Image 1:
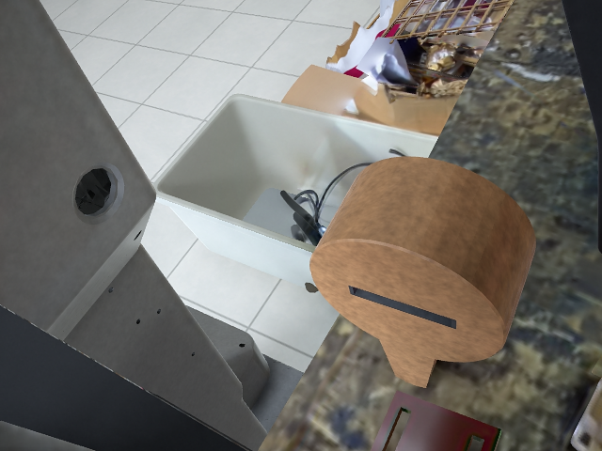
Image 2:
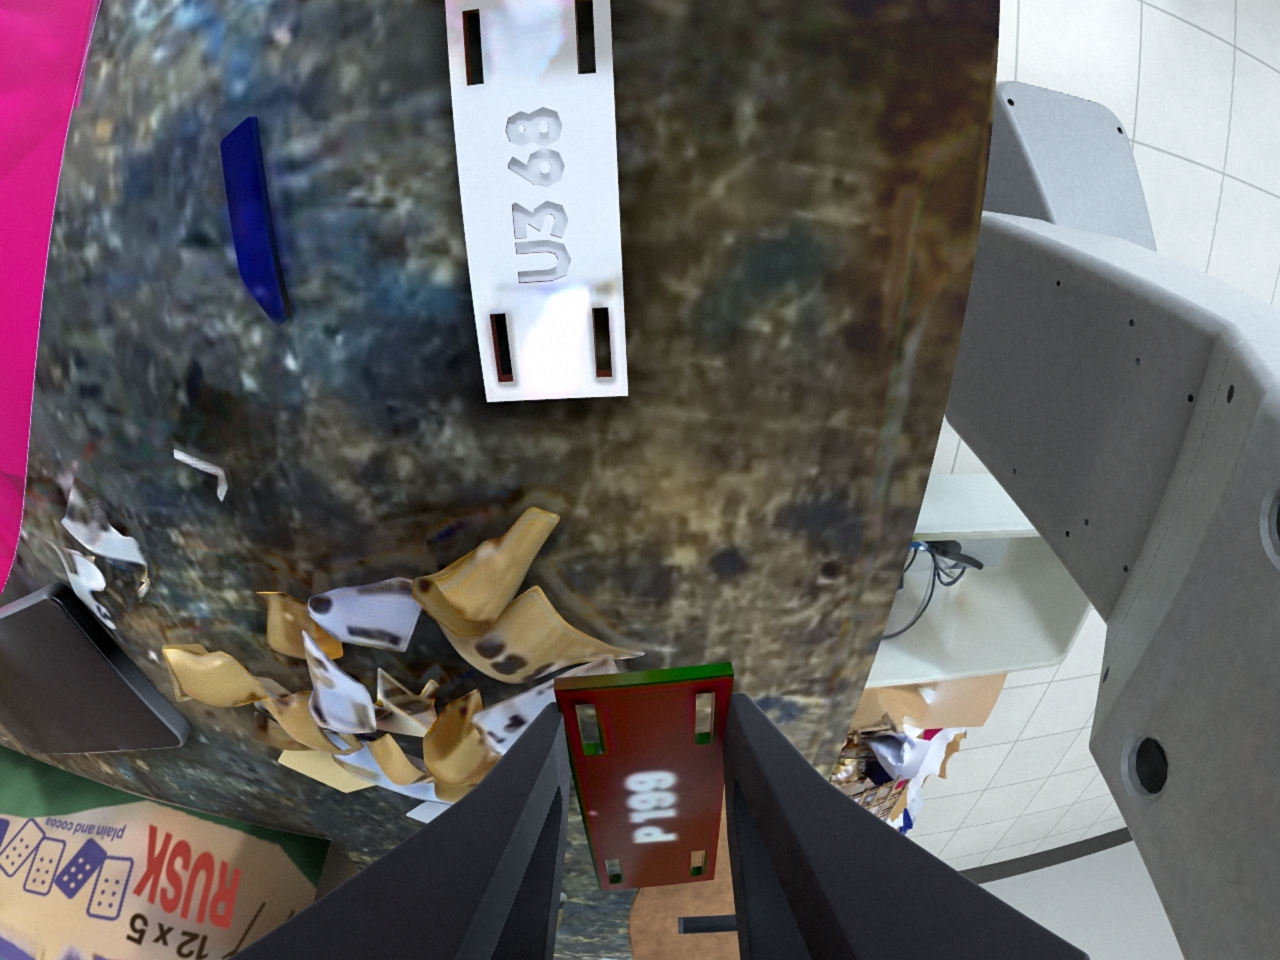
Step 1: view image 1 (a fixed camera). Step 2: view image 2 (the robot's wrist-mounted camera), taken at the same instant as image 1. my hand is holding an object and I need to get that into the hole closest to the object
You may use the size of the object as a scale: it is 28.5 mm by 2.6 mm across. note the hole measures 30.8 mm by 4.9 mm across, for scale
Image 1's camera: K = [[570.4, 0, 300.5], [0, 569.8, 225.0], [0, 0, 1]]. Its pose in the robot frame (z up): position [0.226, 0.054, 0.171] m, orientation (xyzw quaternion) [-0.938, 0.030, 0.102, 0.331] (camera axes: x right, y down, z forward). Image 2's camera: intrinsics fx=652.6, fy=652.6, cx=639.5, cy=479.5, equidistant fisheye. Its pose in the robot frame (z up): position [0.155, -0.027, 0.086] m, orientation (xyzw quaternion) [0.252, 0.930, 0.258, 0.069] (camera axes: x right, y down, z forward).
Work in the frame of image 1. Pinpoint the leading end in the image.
(446, 410)
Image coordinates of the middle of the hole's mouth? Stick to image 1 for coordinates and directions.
(400, 306)
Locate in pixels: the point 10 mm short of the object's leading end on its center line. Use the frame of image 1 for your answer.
(433, 445)
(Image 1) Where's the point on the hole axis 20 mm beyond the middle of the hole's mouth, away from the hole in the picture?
(374, 365)
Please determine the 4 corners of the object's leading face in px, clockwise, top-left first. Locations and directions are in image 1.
(396, 389), (501, 429), (501, 433), (398, 393)
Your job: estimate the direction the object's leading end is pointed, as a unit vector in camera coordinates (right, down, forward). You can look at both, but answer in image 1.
[0.46, -0.75, 0.47]
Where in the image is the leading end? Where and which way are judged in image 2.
(656, 881)
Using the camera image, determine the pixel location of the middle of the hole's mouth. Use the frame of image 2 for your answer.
(739, 922)
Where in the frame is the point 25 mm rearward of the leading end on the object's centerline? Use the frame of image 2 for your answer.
(653, 837)
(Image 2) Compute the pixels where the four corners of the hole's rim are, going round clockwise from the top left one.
(683, 917), (794, 909), (796, 925), (683, 933)
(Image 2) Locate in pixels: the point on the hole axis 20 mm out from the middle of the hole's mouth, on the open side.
(744, 896)
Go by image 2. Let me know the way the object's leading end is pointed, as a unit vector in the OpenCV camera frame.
[0.04, 0.86, 0.51]
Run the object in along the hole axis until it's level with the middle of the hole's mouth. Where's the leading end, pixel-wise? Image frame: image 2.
(659, 912)
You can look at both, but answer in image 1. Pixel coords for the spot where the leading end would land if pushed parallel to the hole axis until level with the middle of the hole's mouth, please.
(473, 337)
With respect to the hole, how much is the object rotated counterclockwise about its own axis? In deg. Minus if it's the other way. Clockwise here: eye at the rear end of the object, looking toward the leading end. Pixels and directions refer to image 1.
+6
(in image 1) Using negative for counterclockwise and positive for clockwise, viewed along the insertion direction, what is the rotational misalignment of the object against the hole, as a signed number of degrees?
-6°
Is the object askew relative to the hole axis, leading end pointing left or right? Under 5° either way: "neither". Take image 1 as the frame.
neither
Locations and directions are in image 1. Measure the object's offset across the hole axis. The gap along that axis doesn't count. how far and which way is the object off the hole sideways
22.1 mm right
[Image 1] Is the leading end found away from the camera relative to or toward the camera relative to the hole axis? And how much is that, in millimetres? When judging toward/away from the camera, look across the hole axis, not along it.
0.0 mm
